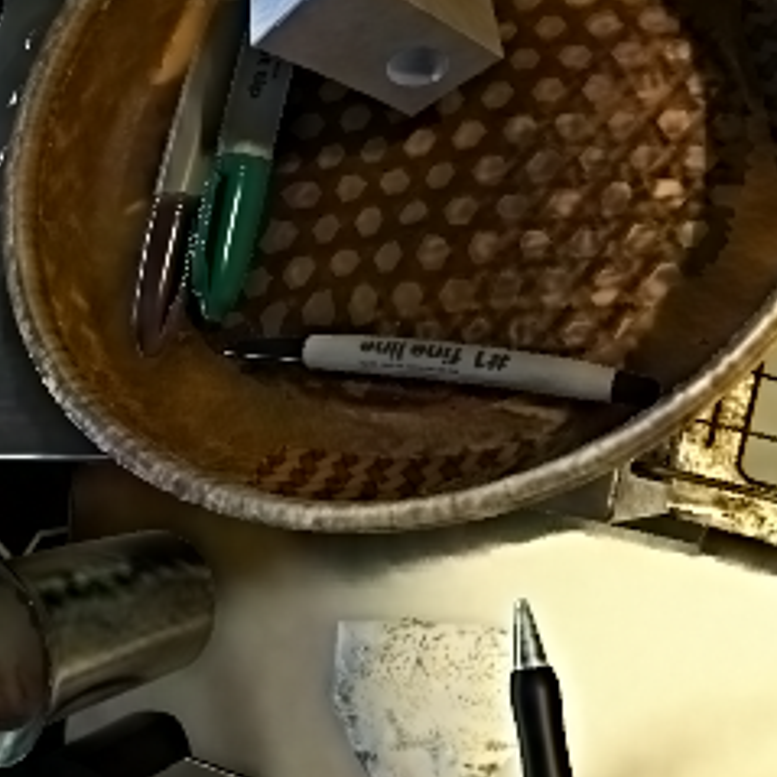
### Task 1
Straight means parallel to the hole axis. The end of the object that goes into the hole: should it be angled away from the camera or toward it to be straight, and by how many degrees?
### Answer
Away from the camera, 4.7°
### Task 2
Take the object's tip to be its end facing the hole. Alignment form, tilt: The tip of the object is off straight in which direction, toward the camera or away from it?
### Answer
The tip is off straight by 4.7° toward the camera.
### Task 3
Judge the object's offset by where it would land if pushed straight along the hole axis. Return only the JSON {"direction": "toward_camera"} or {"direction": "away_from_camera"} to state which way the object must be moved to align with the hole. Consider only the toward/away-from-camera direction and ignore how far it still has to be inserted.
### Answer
{"direction": "toward_camera"}
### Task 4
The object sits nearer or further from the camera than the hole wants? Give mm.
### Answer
Further, 3 mm.
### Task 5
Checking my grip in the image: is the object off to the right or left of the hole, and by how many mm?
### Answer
Right, 5 mm
